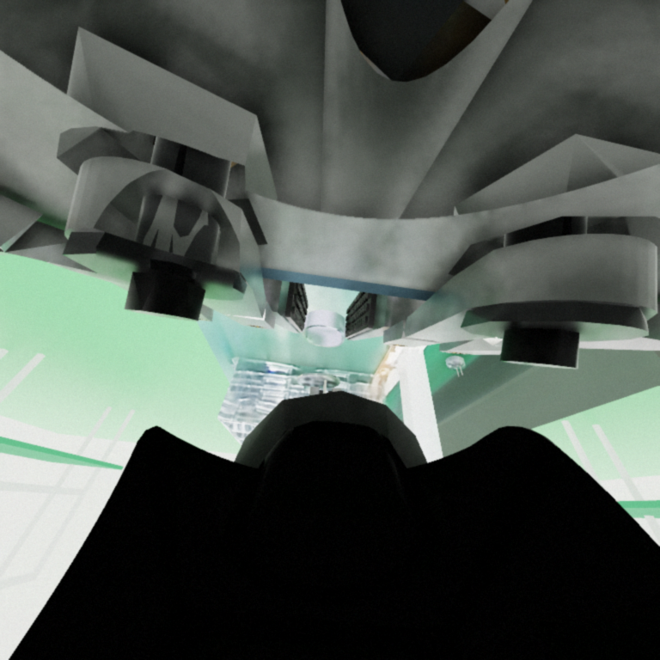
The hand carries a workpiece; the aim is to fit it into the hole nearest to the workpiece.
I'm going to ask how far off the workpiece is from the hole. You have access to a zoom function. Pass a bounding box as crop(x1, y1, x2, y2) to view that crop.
crop(270, 310, 370, 410)
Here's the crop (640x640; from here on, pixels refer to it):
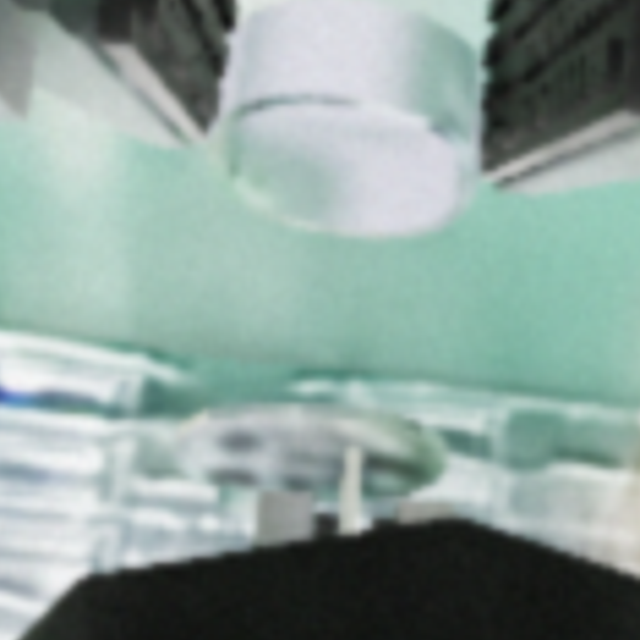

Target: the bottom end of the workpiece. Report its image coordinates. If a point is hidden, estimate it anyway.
(311, 448)

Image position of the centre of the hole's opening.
(344, 169)

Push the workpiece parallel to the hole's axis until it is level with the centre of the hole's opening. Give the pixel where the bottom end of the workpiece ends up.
(344, 181)

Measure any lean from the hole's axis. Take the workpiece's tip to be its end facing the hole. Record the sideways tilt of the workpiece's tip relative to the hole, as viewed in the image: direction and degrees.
Left, 3.7°

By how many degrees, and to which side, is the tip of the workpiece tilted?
3.7° to the left

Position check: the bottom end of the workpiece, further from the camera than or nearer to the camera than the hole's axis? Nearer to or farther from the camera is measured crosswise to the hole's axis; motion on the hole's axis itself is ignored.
Further

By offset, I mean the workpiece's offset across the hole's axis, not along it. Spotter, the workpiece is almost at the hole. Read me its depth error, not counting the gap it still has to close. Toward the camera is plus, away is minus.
-2 mm

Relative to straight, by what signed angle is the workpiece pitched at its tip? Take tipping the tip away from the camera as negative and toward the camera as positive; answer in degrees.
+3.8°

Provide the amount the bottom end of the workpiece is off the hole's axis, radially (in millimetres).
2
